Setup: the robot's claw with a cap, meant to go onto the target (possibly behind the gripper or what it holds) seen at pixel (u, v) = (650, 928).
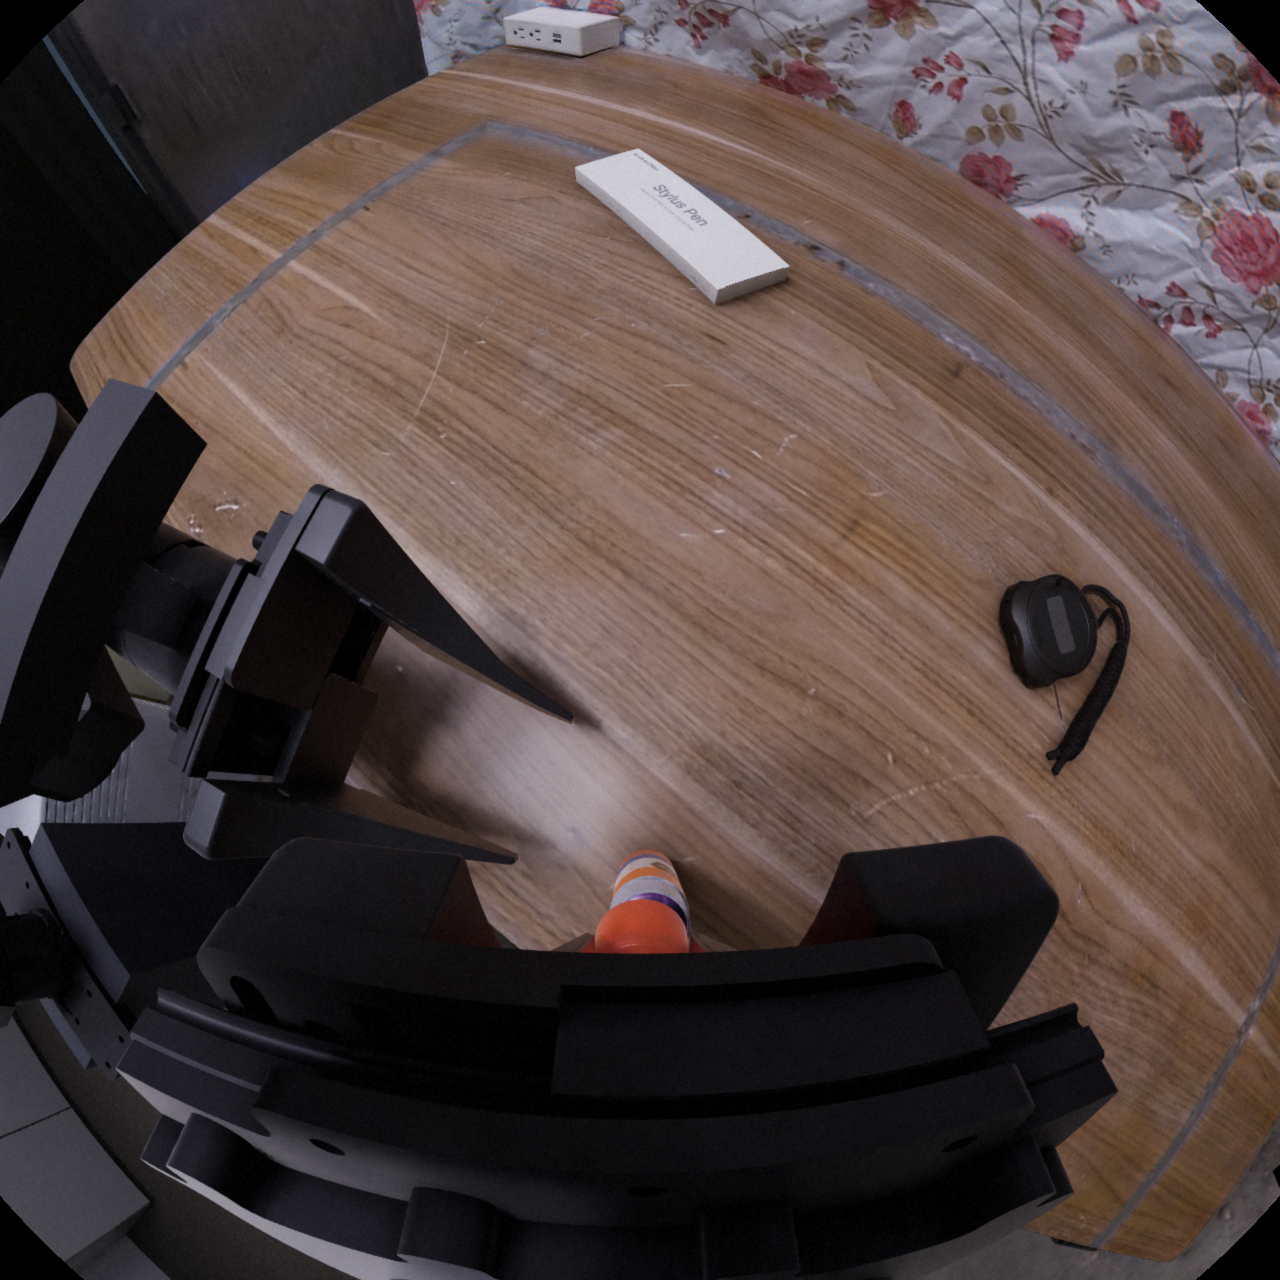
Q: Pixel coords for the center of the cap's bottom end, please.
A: [641, 938]

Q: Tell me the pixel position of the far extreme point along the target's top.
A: [652, 965]

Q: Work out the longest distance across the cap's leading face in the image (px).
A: 91

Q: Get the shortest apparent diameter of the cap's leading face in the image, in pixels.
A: 76

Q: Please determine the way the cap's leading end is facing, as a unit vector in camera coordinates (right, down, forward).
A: [-0.01, 0.00, 1.00]

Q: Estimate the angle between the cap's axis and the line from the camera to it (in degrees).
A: 29

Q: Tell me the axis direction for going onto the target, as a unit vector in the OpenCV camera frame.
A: [0.00, 0.23, 0.97]

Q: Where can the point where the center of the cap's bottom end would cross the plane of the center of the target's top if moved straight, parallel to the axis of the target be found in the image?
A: [641, 934]

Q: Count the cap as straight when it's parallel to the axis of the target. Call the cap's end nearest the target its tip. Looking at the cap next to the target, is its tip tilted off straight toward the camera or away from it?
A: Its tip is tilted off toward the camera.

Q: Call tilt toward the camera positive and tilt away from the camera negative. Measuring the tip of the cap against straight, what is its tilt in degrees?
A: +13°

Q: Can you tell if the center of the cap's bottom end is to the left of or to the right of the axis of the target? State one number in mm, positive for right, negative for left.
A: -2.9

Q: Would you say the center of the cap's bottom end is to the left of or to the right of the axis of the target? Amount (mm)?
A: 2.9 mm left

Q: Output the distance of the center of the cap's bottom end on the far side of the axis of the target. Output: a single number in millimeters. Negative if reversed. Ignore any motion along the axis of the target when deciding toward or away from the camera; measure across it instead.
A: 2.0

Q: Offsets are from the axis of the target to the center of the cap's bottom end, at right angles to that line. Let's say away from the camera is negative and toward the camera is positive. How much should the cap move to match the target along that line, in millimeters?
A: +2.0 mm
